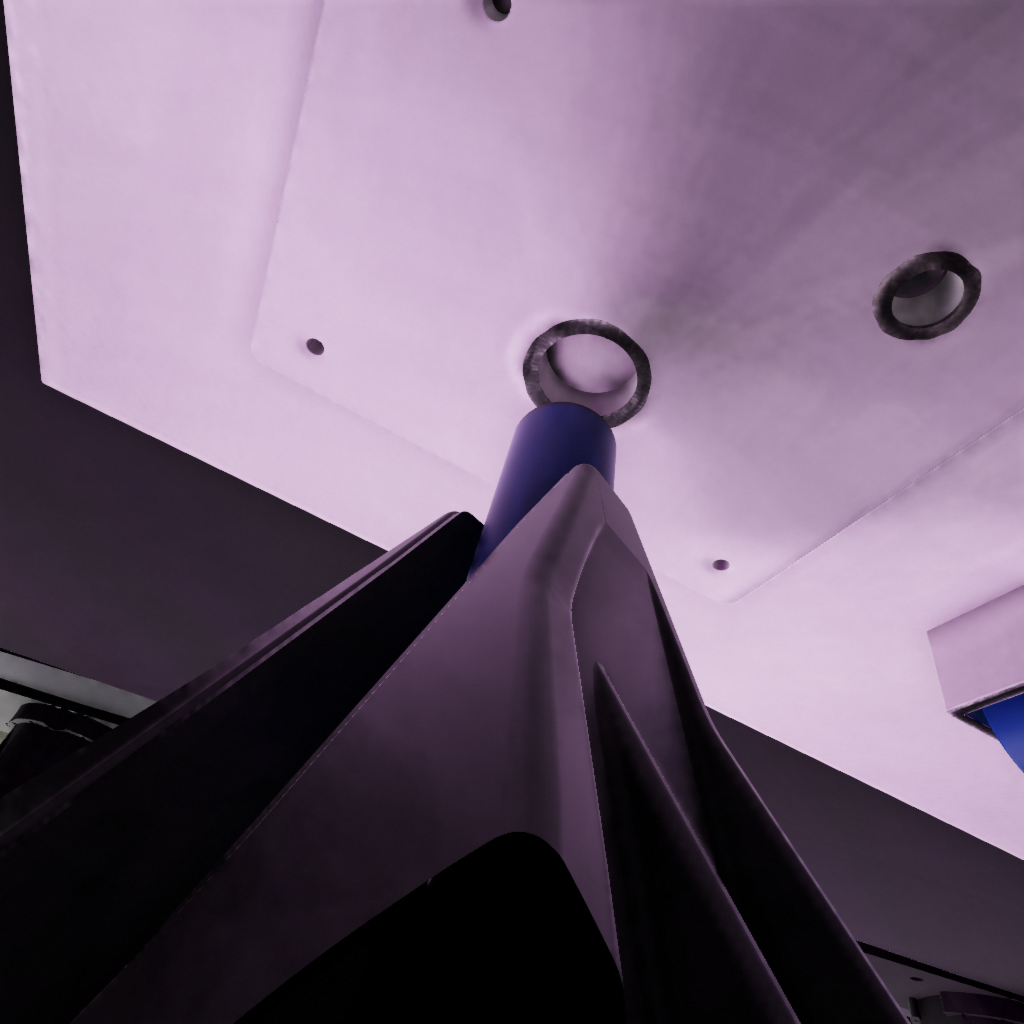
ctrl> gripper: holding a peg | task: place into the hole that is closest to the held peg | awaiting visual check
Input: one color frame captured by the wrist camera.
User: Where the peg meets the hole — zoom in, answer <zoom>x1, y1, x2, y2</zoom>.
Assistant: <zoom>510, 260, 740, 490</zoom>
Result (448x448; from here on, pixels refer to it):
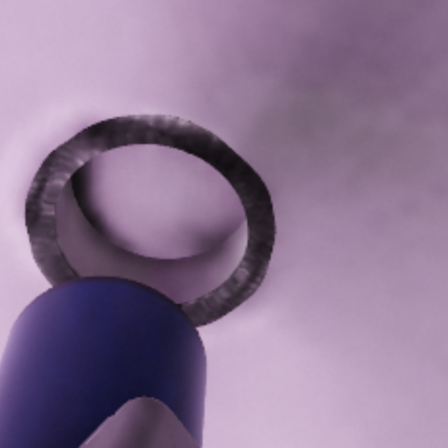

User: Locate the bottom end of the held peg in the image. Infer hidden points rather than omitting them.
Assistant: [105, 365]

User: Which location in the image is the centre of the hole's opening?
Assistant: [149, 231]

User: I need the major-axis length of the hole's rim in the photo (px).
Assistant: 195 px

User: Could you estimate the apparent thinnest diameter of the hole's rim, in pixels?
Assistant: 165 px

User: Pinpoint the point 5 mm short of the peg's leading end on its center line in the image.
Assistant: [98, 398]

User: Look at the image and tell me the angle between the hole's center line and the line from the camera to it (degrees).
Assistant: 34°

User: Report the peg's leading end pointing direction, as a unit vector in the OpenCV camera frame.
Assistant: [0.16, -0.58, 0.80]

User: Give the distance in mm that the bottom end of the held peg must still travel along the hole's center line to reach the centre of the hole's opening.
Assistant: 18.0 mm

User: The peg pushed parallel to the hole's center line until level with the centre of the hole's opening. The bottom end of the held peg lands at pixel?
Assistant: [139, 233]

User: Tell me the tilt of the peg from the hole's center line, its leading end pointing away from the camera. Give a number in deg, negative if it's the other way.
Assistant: 10

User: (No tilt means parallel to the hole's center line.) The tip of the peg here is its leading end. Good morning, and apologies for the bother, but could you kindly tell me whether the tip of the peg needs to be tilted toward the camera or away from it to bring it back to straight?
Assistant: Toward

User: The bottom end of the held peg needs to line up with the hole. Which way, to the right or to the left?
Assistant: Right

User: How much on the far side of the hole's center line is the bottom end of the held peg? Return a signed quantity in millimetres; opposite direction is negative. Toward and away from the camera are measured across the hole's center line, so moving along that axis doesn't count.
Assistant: 0.4
